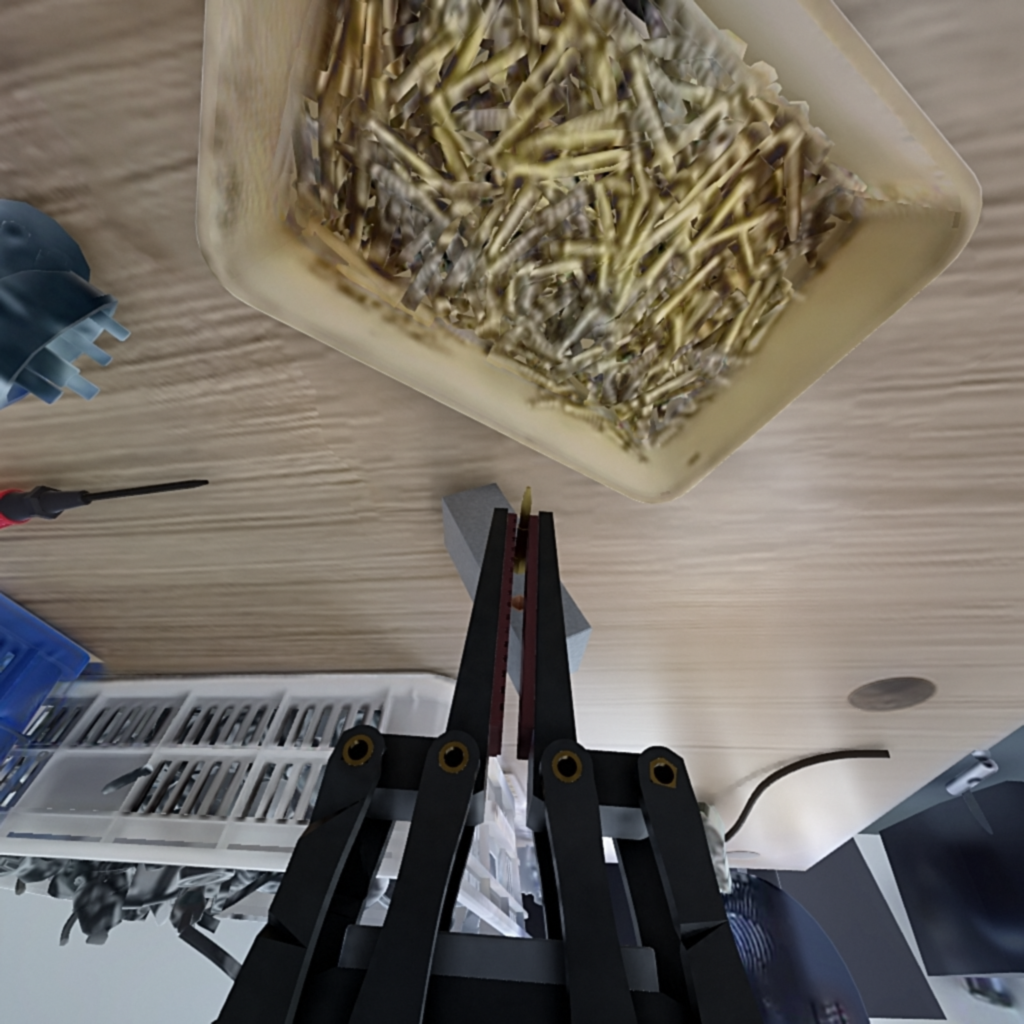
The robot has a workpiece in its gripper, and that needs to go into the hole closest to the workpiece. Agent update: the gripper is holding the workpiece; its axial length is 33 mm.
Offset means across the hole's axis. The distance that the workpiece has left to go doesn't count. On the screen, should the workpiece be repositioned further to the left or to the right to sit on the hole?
It should be repositioned further to the right.
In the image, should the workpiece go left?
No
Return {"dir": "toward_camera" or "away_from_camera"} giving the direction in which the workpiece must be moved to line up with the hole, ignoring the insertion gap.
{"dir": "away_from_camera"}
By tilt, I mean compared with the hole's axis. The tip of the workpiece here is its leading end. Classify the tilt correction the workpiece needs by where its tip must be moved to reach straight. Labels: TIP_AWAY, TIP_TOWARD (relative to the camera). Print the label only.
TIP_AWAY
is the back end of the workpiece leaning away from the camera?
yes
